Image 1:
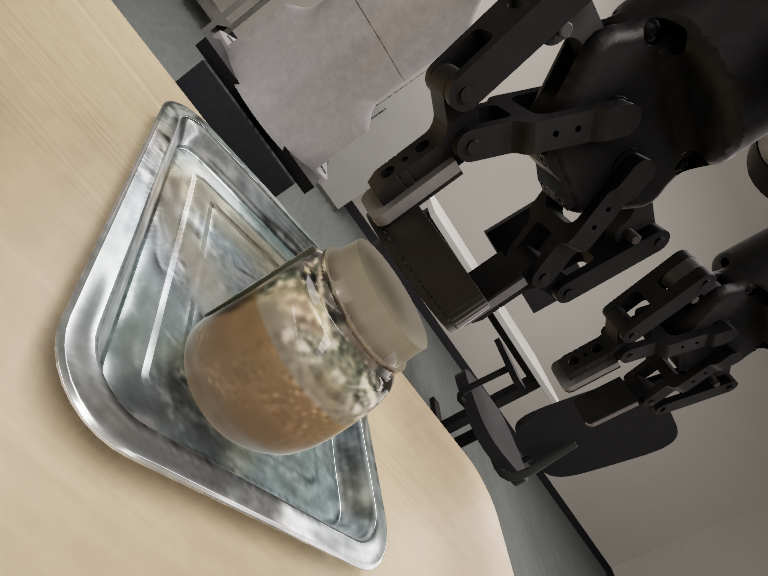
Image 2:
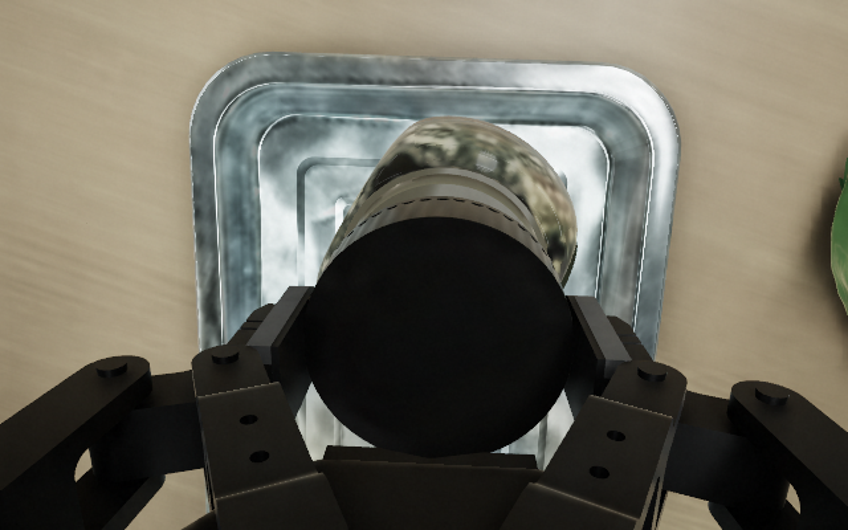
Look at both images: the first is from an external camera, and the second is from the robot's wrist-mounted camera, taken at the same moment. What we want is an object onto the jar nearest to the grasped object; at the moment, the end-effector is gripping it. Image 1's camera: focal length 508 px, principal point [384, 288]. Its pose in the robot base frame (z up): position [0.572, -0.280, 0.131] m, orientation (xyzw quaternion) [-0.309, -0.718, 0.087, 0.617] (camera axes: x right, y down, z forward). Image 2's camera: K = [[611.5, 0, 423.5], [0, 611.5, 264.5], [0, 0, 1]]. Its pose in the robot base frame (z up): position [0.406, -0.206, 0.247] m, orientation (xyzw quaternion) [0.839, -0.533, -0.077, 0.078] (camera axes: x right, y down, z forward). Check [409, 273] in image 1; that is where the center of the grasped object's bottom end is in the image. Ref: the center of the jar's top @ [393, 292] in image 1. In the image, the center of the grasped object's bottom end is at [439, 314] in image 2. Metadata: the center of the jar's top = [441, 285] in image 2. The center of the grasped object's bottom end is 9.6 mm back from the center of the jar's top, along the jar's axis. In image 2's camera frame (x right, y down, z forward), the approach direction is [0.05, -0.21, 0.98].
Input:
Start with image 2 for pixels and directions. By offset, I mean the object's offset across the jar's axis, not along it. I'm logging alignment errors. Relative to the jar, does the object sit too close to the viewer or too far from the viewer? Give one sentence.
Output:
It sits too far from the viewer.

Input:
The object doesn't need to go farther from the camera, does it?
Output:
No, it doesn't.

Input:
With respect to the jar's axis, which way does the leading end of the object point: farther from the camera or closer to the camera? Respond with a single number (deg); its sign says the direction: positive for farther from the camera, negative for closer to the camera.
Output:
-7

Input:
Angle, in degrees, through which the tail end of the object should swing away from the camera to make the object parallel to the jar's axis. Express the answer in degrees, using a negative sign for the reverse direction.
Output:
-7
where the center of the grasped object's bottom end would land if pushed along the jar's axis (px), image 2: [440, 304]
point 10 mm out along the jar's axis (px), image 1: [413, 280]
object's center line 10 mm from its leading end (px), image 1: [428, 259]
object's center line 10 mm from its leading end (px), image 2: [438, 331]
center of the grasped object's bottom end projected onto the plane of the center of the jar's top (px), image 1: [391, 284]

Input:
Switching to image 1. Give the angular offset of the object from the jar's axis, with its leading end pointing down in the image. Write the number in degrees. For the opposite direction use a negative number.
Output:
4

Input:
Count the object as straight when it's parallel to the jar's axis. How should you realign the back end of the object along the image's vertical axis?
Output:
Tilt it down
